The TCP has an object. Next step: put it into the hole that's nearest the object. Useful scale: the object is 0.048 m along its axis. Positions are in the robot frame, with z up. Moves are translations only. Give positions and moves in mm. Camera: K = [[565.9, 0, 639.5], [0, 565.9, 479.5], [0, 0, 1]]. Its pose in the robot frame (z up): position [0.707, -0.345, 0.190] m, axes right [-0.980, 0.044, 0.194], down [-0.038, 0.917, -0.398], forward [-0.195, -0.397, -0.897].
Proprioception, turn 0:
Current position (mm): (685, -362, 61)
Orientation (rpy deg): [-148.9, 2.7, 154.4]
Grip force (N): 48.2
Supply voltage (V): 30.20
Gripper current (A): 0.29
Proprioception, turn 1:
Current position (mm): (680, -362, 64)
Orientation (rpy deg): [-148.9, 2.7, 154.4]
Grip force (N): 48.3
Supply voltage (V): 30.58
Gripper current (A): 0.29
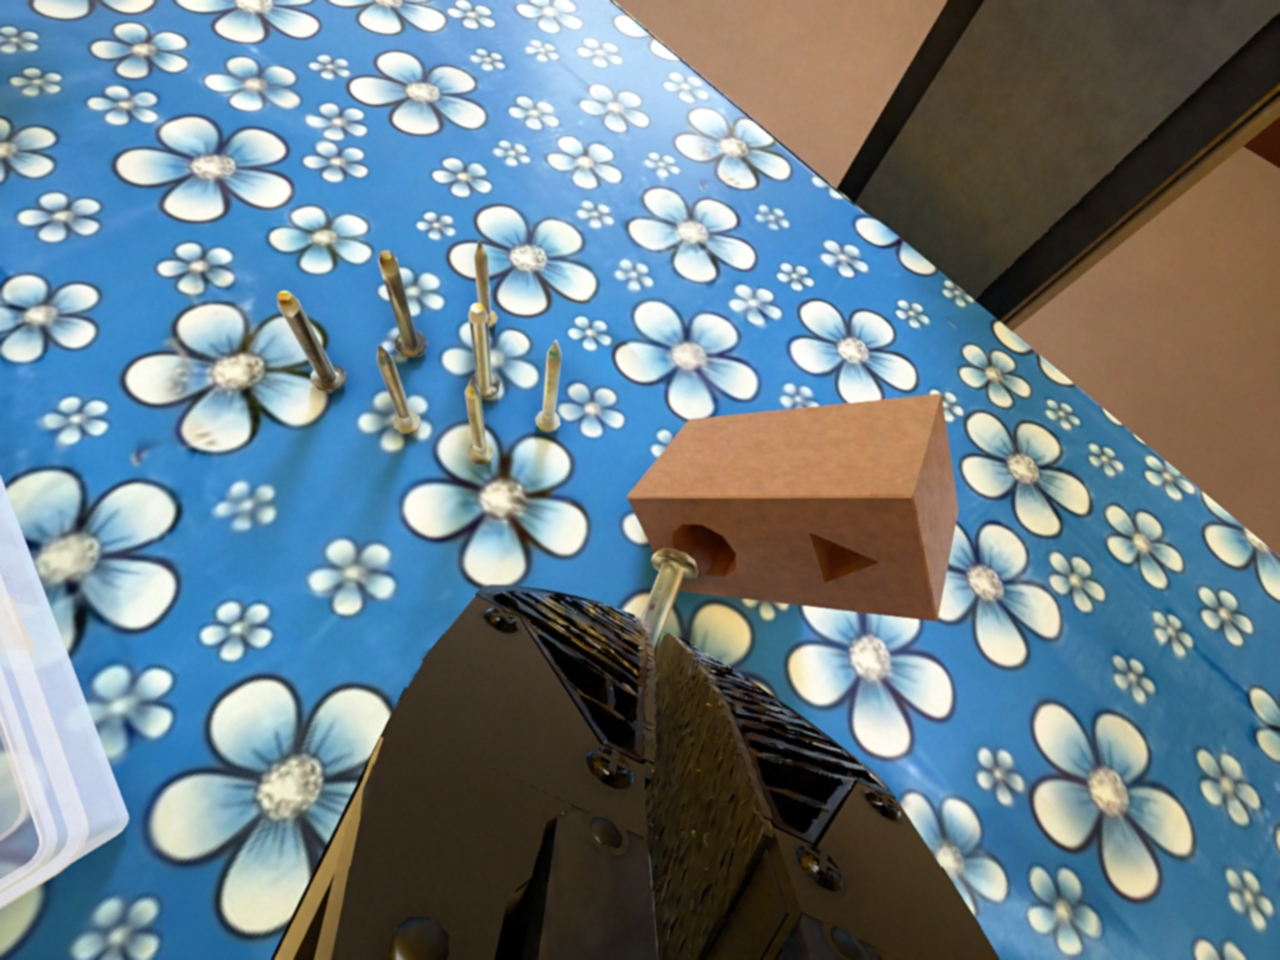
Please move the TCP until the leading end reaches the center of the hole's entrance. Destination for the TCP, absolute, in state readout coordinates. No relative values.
(675, -362, 70)

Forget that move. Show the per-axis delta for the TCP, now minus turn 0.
(-5, 0, 3)

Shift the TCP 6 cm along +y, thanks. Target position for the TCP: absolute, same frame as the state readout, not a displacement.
(680, -302, 64)
